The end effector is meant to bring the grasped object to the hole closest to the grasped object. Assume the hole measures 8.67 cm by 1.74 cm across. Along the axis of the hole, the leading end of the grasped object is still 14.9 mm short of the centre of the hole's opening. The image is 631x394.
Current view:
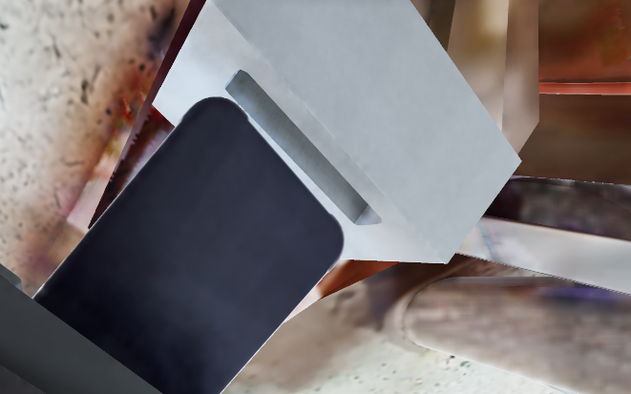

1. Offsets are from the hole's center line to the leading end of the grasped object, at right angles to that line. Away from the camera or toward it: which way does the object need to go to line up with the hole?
away

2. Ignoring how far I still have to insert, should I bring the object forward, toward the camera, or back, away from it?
I should bring it back.

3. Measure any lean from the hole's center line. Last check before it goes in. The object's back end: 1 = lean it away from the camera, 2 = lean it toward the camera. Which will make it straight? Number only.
2

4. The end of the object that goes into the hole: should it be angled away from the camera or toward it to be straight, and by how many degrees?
Away from the camera, 3°

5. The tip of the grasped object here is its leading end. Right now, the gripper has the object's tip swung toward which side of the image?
Right

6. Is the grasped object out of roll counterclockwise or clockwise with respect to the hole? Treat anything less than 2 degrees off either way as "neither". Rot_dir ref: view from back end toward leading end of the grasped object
neither
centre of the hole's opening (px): (306, 157)
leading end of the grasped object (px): (287, 168)
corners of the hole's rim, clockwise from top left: (241, 65), (386, 223), (355, 225), (222, 86)
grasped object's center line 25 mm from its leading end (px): (243, 219)
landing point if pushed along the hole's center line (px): (310, 137)
